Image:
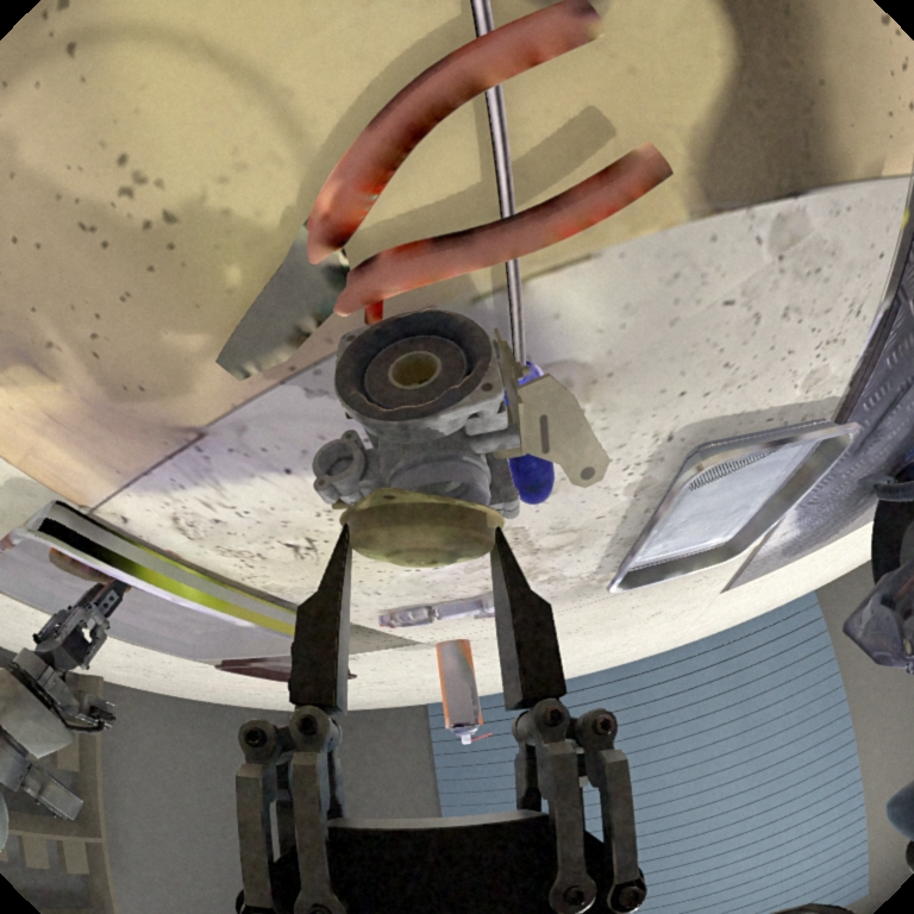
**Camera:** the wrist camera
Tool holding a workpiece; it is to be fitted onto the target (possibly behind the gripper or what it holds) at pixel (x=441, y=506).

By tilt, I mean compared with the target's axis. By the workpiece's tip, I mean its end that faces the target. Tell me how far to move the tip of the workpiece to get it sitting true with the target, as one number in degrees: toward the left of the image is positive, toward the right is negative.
6.1°
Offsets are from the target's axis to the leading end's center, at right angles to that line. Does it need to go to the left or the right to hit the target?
right
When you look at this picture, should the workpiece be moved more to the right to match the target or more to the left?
right
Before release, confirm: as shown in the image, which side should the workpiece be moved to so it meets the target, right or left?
Right
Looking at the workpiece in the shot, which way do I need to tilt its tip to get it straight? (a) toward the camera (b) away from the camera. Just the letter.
b
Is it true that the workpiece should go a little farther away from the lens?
Yes
